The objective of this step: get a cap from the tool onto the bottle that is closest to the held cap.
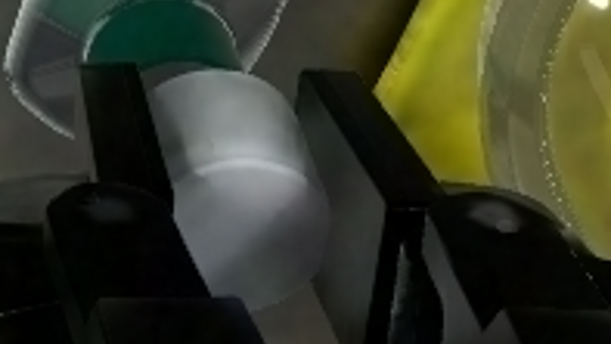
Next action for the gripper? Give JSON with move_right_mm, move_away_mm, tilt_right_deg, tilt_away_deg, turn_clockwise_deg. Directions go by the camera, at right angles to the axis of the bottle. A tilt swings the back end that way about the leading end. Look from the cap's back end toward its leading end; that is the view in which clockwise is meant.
{"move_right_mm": -2.8, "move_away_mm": -3.2, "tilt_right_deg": 1, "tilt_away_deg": -5, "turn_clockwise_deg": 0}
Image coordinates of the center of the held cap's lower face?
(206, 146)
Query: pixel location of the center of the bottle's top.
(177, 127)
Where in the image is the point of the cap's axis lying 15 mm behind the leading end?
(228, 222)
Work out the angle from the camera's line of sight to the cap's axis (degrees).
37°
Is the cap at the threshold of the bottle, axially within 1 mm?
yes
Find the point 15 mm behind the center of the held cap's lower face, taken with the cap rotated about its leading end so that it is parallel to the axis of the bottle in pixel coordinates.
(227, 213)
